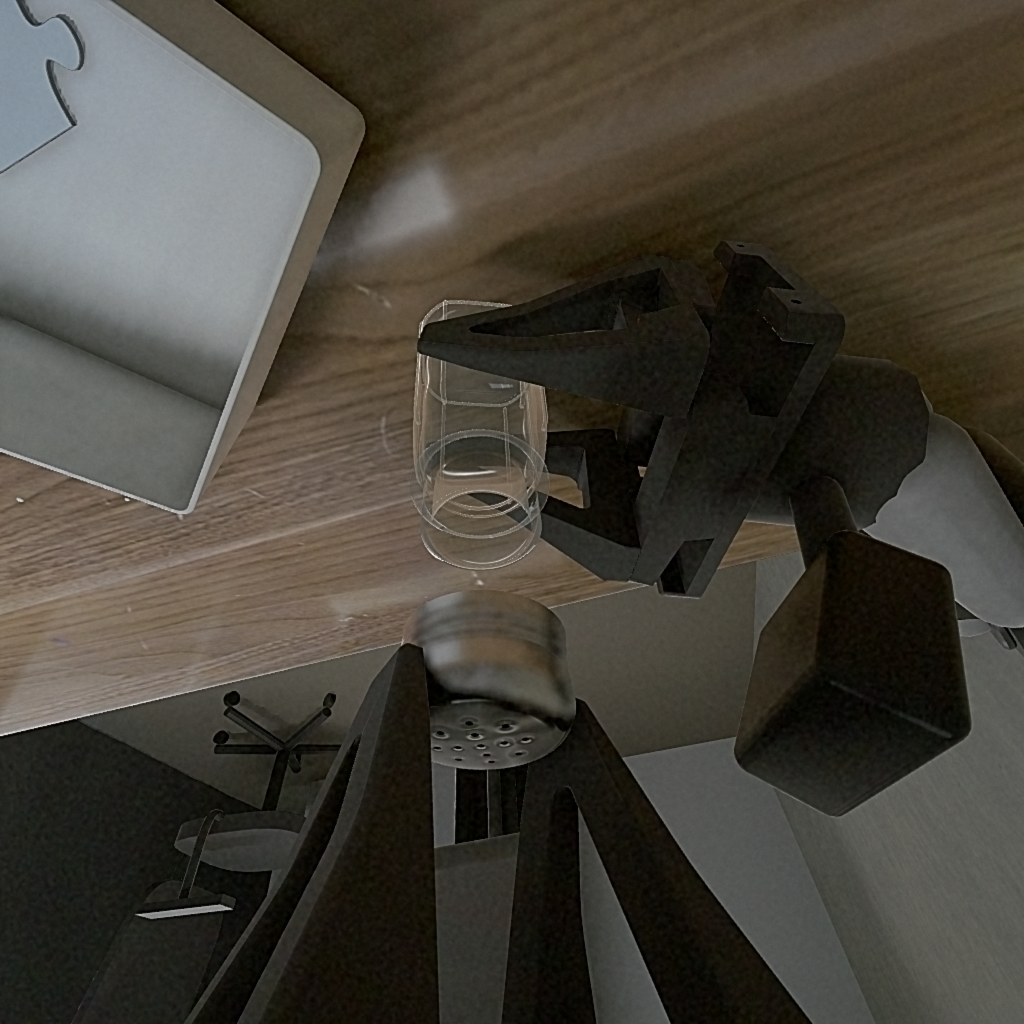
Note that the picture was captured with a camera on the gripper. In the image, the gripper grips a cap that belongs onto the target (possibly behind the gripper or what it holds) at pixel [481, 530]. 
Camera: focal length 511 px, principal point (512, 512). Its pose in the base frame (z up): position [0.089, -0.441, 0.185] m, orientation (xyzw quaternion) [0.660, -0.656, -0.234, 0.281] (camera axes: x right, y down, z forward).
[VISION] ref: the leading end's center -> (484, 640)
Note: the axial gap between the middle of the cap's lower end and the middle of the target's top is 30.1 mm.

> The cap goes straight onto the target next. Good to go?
Not yet. Tilt the cap's back end 3 degrees right, pivoting on its leading end. Shift the cap 2 mm to the near side. Then push it straight on.
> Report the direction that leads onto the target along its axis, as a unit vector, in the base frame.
[0.00, 0.00, -1.00]
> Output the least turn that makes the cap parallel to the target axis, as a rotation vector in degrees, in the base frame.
[3, 0, 0]
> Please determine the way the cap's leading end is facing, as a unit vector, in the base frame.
[-0.01, -0.05, -1.00]
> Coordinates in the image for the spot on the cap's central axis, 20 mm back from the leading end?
(481, 737)
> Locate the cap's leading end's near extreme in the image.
(483, 588)
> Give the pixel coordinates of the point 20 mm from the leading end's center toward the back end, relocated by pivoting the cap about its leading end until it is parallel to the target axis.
(487, 738)
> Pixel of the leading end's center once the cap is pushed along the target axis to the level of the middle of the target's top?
(482, 536)
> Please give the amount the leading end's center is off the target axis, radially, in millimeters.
2 mm
